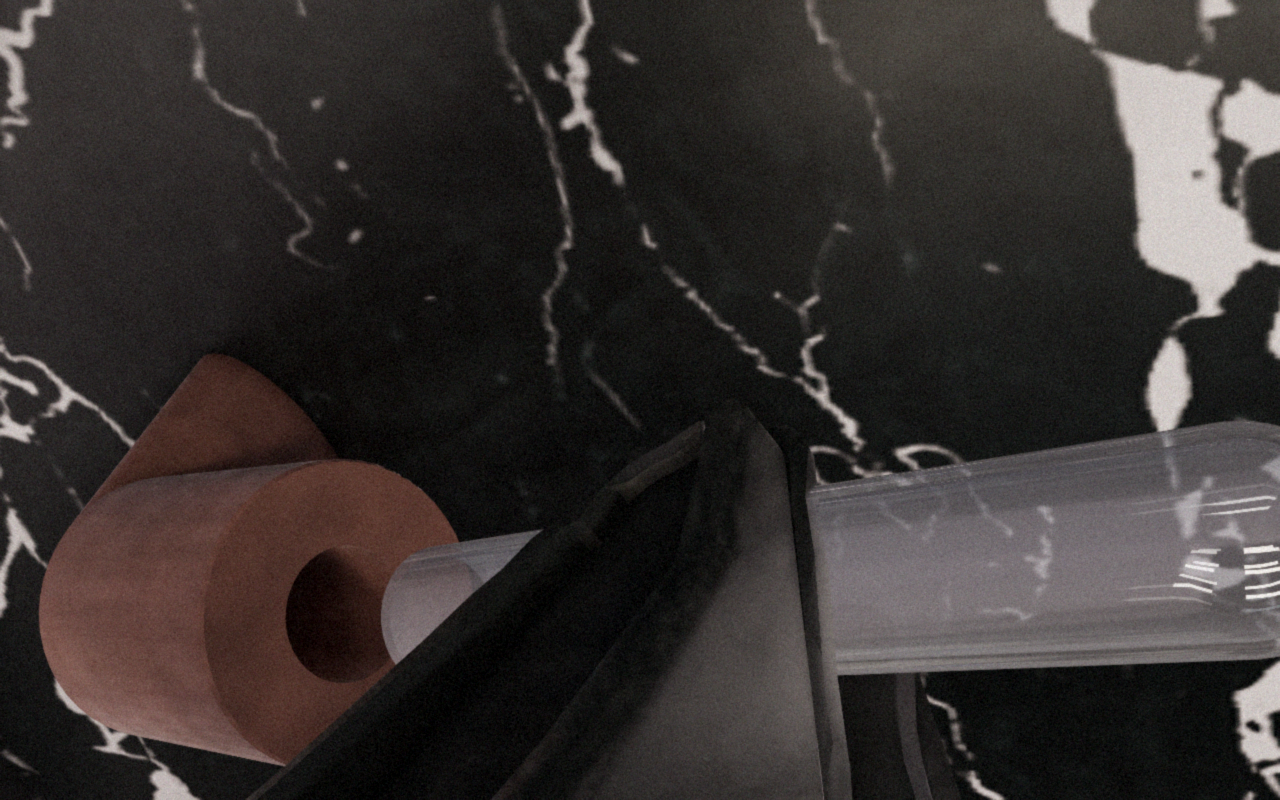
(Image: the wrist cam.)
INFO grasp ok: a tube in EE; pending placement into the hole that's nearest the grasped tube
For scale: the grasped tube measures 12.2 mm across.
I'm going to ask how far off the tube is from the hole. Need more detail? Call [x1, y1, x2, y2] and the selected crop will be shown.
[200, 370, 630, 800]
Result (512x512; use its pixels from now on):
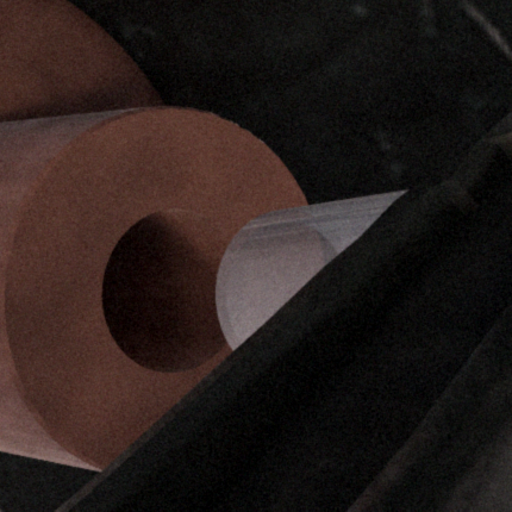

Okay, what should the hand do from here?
Swing the tube's tail end 5 degrees down in the image, pivoting on its leading end. Move the tube 1.9 mm farther from the camera. Then slide it straight in.

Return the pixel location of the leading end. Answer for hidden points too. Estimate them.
(289, 294)

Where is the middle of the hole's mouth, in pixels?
(175, 290)

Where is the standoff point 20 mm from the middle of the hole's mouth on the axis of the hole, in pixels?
(319, 296)

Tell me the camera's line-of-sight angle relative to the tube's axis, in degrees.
34

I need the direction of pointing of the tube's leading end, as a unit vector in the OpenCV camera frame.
[-0.66, 0.16, 0.74]

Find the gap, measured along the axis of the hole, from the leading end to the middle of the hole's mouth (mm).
19.0

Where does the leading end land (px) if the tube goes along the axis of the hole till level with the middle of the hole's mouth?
(154, 288)
